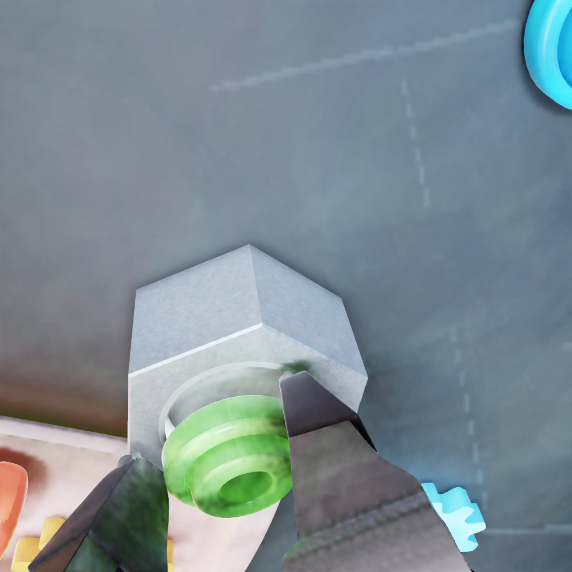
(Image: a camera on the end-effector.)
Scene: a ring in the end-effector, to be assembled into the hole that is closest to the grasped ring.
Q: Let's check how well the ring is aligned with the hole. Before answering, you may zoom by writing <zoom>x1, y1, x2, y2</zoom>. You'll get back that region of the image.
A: <zoom>110, 240, 410, 540</zoom>
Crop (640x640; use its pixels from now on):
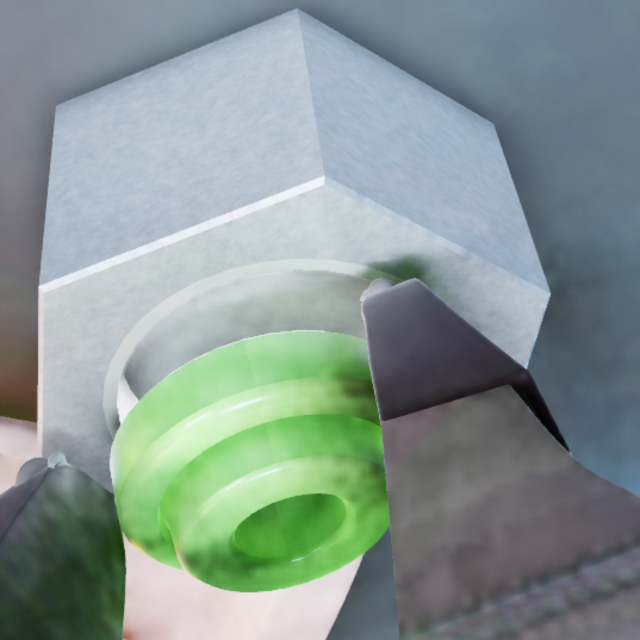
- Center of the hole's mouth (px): [288, 394]
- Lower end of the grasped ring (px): [264, 427]
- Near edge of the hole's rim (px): [277, 270]
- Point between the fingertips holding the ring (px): [242, 408]
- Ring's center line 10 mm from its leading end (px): [285, 506]
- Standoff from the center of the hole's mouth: 4.3 mm
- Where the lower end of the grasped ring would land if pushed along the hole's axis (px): [261, 397]

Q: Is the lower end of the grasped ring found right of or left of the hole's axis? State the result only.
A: Left

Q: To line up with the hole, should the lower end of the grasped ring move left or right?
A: Right

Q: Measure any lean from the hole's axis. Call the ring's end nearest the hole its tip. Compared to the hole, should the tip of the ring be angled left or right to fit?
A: Right.

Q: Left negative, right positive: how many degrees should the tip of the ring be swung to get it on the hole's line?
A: 8°

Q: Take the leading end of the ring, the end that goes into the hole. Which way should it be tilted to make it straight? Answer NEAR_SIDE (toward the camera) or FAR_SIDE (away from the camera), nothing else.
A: FAR_SIDE

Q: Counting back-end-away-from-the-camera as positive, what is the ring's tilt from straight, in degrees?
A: 6 degrees
